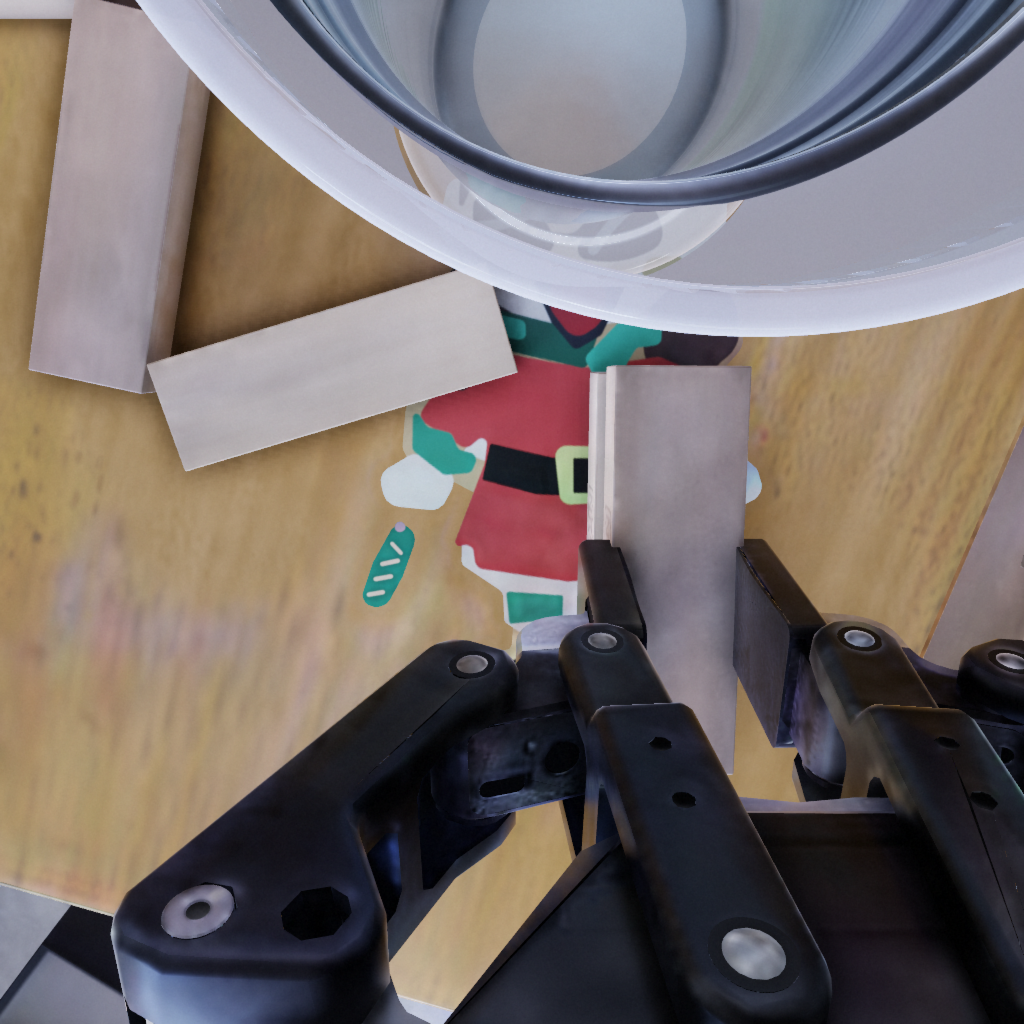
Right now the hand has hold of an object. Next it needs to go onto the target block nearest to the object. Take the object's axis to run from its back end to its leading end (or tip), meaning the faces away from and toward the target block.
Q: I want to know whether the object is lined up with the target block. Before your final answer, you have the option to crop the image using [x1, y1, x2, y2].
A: [360, 340, 940, 920]
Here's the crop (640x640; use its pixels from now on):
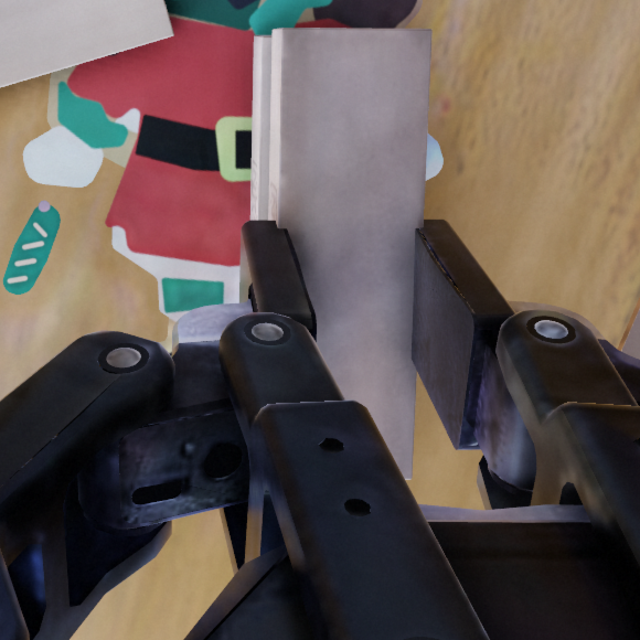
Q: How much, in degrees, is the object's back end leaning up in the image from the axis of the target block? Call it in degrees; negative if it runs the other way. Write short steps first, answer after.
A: Leading end at (334, 244)
10 mm back along its center line: (345, 256)
If it were straight, that would be at (345, 258)
The difference has a component of 1.1 px up in the image
At about 5.74 px/mm, that's 1.1 / 5.74 = 0.2 mm
Its back end leans asin(0.2 / 10) = 1° that way, so its leading end points down in the image
=> 1
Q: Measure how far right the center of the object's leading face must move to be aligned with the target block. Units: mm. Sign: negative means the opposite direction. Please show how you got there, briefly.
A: Leading end at (334, 244), target block at (316, 225)
Gap along the axis ≈ 22.9 mm
Pushed straight on, it lands at (312, 218)
Its miss has a component of 4.4 px left
Scale that way ≈ 4.91 px/mm
Offset = 4.4 / 4.91 = 0.9 mm
=> 0.9
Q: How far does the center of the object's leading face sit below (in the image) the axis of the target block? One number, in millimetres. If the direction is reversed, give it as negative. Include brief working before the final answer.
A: Leading end at (334, 244), target block at (316, 225)
Gap along the axis ≈ 22.9 mm
Pushed straight on, it lands at (312, 218)
Its miss has a component of 6.5 px up in the image
Scale that way ≈ 4.82 px/mm
Offset = 6.5 / 4.82 = 1.3 mm
=> -1.3
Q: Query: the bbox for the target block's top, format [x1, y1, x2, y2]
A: [252, 34, 386, 403]
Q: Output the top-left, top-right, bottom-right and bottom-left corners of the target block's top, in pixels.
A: (260, 34), (386, 35), (369, 403), (252, 403)
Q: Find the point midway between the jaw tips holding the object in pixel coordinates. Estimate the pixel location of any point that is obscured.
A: (340, 269)
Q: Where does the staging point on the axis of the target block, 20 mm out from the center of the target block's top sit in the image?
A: (336, 248)
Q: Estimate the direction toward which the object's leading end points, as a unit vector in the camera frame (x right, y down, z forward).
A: [-0.01, -0.15, 0.99]
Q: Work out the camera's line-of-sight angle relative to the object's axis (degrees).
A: 16
